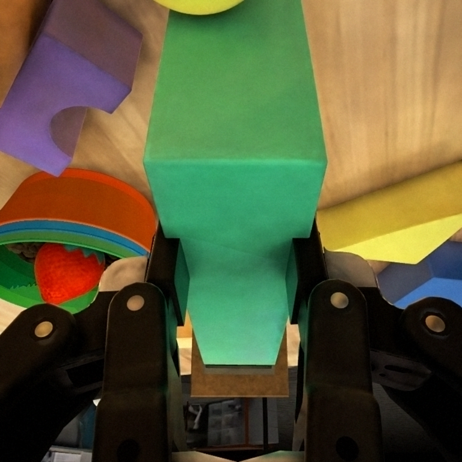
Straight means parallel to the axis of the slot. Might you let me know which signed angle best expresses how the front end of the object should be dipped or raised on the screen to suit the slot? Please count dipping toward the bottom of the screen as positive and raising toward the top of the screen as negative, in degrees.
-17°
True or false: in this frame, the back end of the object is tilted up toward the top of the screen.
True
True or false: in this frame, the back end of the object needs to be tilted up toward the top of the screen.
False
